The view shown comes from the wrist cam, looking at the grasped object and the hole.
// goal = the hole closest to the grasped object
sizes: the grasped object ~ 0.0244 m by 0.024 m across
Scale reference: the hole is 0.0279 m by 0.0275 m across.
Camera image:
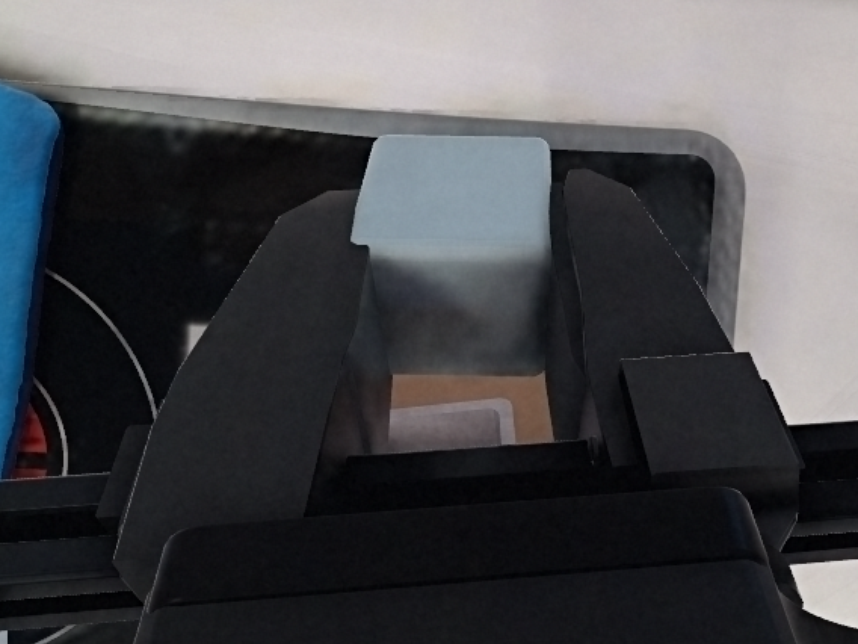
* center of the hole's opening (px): (421, 472)
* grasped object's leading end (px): (462, 315)
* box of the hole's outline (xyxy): [327, 407, 507, 550]
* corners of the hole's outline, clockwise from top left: (349, 422), (498, 407), (507, 531), (327, 550)
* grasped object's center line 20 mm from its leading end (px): (456, 211)
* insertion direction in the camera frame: [0.08, 0.84, 0.53]
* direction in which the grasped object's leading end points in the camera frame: [0.00, 0.72, 0.69]
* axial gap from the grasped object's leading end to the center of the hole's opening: 31.4 mm
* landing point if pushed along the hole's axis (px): (484, 463)
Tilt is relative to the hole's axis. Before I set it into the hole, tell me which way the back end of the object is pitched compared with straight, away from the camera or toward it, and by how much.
Toward the camera by 12°
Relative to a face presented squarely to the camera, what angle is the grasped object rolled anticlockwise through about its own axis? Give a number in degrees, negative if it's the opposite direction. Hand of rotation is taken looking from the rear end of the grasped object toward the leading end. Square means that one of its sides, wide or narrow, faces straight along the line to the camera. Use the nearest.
-7
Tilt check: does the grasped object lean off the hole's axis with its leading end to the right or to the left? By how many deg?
left, 2°
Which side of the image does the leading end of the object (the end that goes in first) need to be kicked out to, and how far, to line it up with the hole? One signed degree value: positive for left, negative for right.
-2°
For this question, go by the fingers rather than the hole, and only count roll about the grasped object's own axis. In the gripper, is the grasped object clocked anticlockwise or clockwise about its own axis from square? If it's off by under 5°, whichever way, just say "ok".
clockwise
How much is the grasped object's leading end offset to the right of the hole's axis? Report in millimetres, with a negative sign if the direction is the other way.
10.7
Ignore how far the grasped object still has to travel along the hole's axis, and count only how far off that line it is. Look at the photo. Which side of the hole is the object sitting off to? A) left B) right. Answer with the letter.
B
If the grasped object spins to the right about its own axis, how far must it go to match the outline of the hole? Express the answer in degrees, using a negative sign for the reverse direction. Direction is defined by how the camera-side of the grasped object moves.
5
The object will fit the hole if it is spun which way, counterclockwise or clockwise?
counterclockwise
